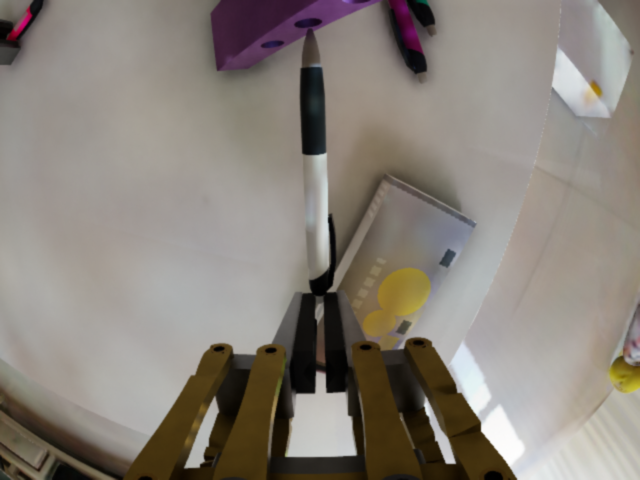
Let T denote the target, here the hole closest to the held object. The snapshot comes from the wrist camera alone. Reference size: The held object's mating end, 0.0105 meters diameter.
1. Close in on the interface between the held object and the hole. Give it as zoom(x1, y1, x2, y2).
zoom(250, 0, 390, 140)
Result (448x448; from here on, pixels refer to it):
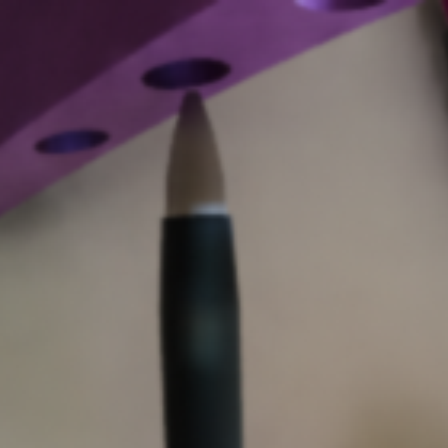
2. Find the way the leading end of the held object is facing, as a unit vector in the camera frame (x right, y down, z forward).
[-0.03, -0.88, -0.48]
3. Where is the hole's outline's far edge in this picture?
x=188, y=88
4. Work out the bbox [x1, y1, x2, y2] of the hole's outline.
[141, 58, 230, 89]
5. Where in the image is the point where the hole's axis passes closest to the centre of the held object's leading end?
x=189, y=98
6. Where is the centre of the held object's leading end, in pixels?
x=192, y=91
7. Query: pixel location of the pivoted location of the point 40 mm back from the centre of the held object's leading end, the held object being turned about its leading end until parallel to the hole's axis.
x=233, y=380
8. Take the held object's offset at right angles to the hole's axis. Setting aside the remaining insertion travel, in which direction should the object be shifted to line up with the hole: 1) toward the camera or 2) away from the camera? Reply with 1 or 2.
2
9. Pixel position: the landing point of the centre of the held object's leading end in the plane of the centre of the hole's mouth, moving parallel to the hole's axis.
x=188, y=66
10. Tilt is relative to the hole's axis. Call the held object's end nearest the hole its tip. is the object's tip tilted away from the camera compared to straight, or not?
no
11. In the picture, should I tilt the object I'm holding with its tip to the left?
Yes
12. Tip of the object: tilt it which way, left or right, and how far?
6° to the left
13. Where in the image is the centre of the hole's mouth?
x=186, y=74
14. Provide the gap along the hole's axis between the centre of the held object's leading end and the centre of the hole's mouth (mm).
3.7 mm
